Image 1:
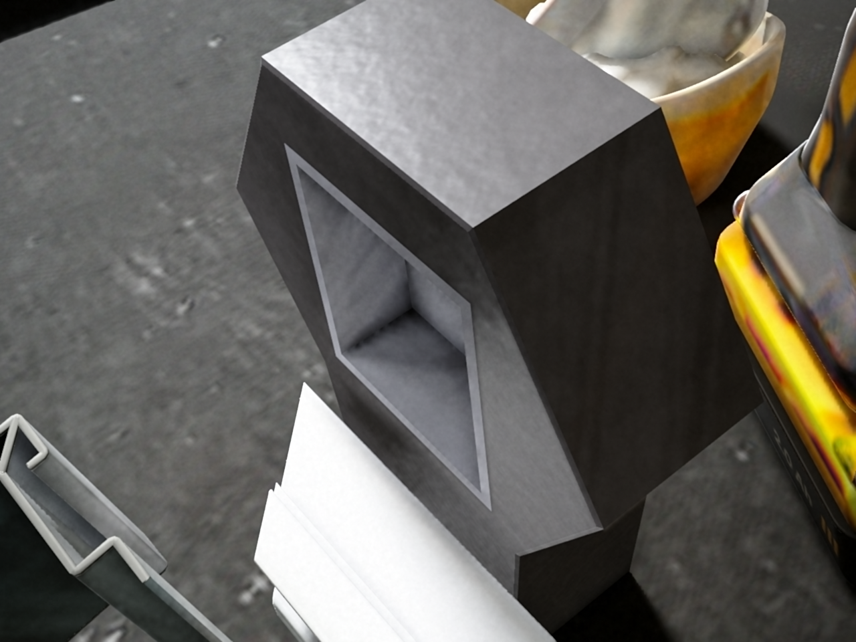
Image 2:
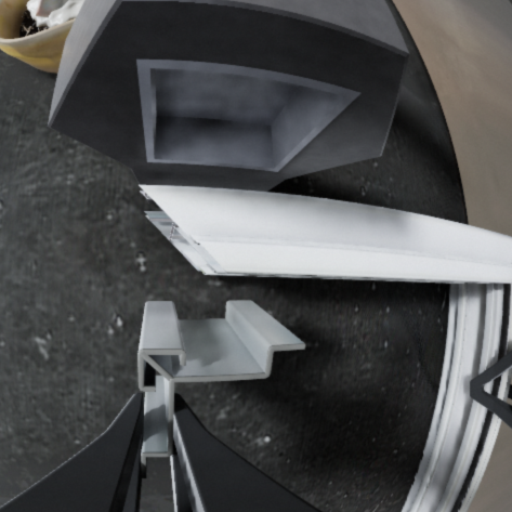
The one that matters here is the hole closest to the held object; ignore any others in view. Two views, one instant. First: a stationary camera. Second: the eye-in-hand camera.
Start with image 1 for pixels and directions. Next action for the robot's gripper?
Tilt the held object's rear end 7° up in the image and 7° closer to the camera, pivoting on its leading end. Move the held object 8.2 mm up in the image and 16.9 mm closer to the camera. Then guide it straight in.
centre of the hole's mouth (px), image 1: (391, 334)
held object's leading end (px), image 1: (144, 549)
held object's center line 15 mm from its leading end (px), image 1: (85, 601)
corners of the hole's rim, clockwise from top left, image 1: (296, 164), (460, 307), (481, 493), (341, 354)
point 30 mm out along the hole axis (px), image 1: (271, 414)
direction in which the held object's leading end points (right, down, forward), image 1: [0.73, -0.64, 0.23]
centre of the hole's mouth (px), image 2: (231, 130)
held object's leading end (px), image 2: (209, 318)
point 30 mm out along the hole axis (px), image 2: (232, 217)
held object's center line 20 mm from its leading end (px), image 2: (207, 369)
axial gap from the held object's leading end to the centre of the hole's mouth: 62.9 mm
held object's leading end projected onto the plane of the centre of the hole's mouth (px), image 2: (213, 151)
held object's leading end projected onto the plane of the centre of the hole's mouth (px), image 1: (393, 380)
